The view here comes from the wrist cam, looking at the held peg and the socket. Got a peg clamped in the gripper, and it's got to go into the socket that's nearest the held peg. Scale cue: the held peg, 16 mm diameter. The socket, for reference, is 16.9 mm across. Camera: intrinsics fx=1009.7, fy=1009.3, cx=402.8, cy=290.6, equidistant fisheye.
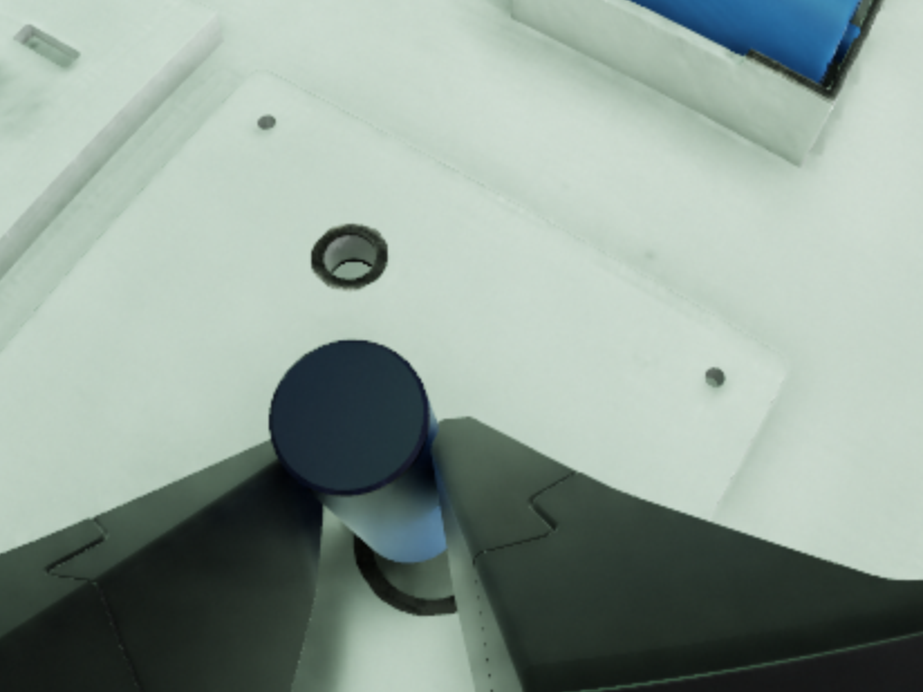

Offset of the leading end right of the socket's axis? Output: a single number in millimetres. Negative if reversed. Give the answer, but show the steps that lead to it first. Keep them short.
Leading end at (410, 508), socket at (431, 542)
Gap along the axis ≈ 4.2 mm
Pushed straight in, it lands at (410, 515)
Its miss has a component of 20.4 px left
Scale that way ≈ 6.83 px/mm
Offset = 20.4 / 6.83 = 3.0 mm
=> -3.0
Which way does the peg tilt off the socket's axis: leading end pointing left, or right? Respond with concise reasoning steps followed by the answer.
Leading end at (410, 508)
30 mm back along its center line: (377, 460)
If it were straight, that would be at (405, 441)
The difference has a component of 27.9 px left
At about 8.67 px/mm, that's 27.9 / 8.67 = 3.2 mm
Its rear end leans asin(3.2 / 30) = 6° that way, so its leading end points right
=> right
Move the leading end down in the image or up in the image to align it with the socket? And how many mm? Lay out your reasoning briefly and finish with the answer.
Leading end at (410, 508), socket at (431, 542)
Gap along the axis ≈ 4.2 mm
Pushed straight in, it lands at (410, 515)
Its miss has a component of 26.5 px up in the image
Scale that way ≈ 6.56 px/mm
Offset = 26.5 / 6.56 = 4.0 mm
=> down, 4.0 mm
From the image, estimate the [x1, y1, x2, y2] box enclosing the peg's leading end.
[355, 454, 465, 563]
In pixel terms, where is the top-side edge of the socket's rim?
(430, 485)
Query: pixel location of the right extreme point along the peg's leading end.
(466, 506)
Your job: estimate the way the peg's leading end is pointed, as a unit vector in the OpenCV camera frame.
[0.13, 0.39, 0.91]
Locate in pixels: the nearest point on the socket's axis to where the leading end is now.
(431, 535)
